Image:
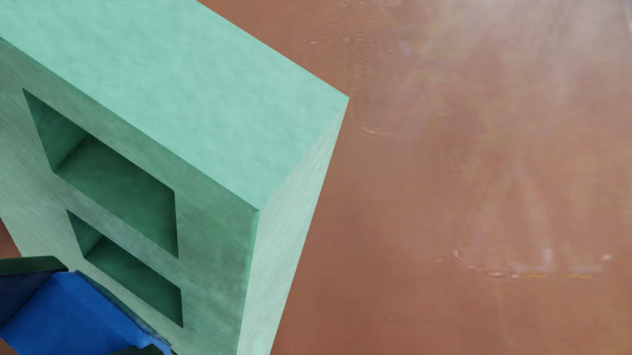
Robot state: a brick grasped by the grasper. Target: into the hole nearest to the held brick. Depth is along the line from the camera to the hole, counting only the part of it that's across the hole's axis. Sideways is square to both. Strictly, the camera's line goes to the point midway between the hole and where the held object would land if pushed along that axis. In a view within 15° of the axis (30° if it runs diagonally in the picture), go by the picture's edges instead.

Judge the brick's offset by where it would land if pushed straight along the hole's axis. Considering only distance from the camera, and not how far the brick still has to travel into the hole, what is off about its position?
It is too close to the camera
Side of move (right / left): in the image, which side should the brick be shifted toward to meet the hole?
Left
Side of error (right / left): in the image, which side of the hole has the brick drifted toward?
Right
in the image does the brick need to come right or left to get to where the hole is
left
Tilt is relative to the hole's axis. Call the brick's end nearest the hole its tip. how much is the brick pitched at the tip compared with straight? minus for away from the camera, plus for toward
+13°
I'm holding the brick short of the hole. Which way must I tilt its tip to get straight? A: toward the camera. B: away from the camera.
B
